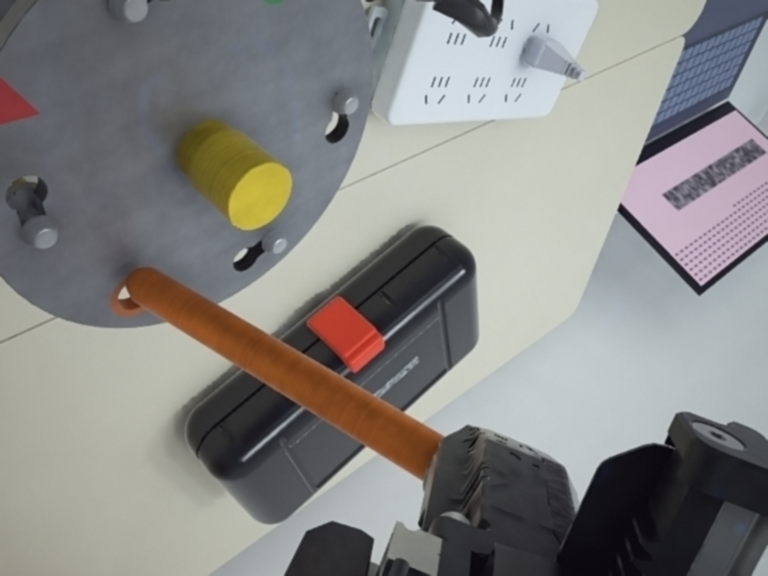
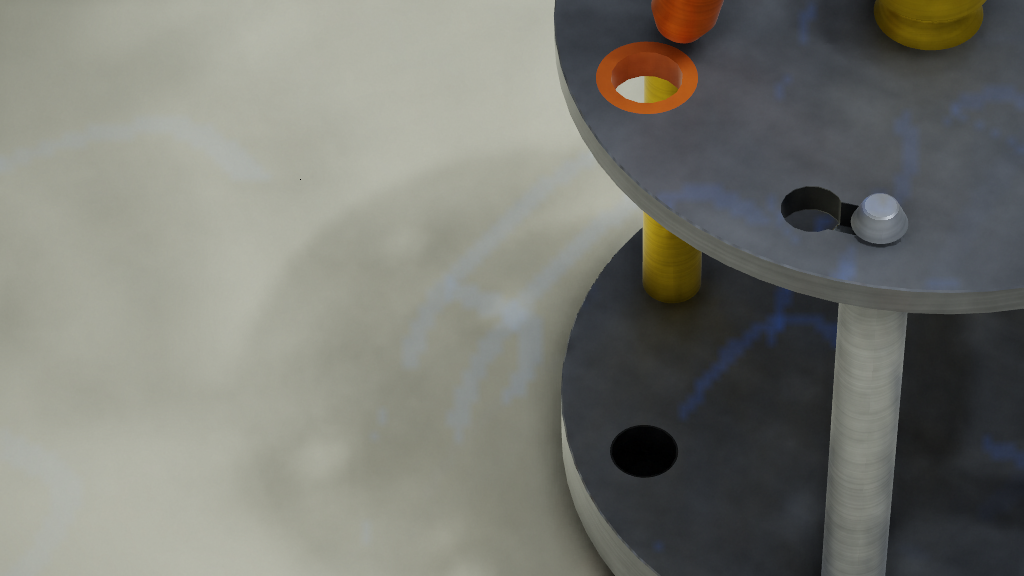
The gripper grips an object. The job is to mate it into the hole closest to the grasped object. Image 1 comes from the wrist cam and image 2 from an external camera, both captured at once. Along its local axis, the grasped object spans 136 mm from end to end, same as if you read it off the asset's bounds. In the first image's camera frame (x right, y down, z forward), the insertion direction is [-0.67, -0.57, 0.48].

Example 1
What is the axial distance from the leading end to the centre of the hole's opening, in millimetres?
4.5
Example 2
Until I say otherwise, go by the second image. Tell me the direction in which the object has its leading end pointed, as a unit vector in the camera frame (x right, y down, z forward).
[-0.20, 0.62, 0.76]
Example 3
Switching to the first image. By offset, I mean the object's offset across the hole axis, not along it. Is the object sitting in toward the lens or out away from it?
in
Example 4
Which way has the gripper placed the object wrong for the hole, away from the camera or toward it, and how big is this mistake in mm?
Toward the camera, 9.9 mm.
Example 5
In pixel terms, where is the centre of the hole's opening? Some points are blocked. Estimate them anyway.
(136, 293)
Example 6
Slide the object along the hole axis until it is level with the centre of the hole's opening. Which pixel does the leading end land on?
(129, 272)
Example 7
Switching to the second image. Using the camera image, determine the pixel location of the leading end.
(679, 25)
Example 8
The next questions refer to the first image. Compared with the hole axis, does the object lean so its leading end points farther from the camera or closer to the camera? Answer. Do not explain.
farther
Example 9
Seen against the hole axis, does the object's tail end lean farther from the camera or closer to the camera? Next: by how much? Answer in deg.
2° closer
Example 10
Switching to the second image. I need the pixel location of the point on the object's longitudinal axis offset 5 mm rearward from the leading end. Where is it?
(685, 6)
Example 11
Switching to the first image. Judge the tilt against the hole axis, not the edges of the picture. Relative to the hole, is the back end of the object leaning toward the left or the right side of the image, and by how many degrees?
Toward the right side, 13 degrees
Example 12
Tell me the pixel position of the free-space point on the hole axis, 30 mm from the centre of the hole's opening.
(186, 351)
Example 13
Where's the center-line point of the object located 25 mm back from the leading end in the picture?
(193, 313)
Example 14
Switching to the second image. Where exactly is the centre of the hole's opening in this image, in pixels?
(647, 77)
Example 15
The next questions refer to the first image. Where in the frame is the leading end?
(136, 280)
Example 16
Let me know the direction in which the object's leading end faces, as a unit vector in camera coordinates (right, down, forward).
[-0.80, -0.40, 0.44]
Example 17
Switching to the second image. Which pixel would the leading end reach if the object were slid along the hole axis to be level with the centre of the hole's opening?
(678, 43)
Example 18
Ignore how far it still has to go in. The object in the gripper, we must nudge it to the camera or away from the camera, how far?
To the camera, 8.6 mm.
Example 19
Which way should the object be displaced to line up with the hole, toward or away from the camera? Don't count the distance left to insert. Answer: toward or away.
toward
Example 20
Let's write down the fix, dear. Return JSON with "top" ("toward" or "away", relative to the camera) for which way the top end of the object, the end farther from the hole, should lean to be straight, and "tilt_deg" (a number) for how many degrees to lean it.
{"top": "away", "tilt_deg": 2}
